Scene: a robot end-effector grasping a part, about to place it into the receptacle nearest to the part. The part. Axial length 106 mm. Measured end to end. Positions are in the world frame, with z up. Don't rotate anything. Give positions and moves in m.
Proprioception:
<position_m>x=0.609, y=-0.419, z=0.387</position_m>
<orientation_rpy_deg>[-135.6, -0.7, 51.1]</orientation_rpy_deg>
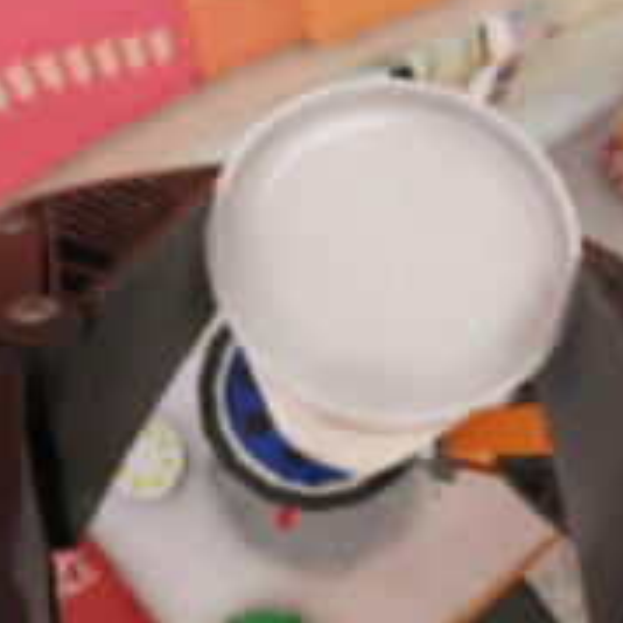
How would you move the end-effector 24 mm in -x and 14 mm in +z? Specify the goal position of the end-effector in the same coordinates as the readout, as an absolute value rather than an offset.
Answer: x=0.585, y=-0.419, z=0.401
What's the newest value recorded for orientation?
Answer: [-135.6, -0.7, 51.1]
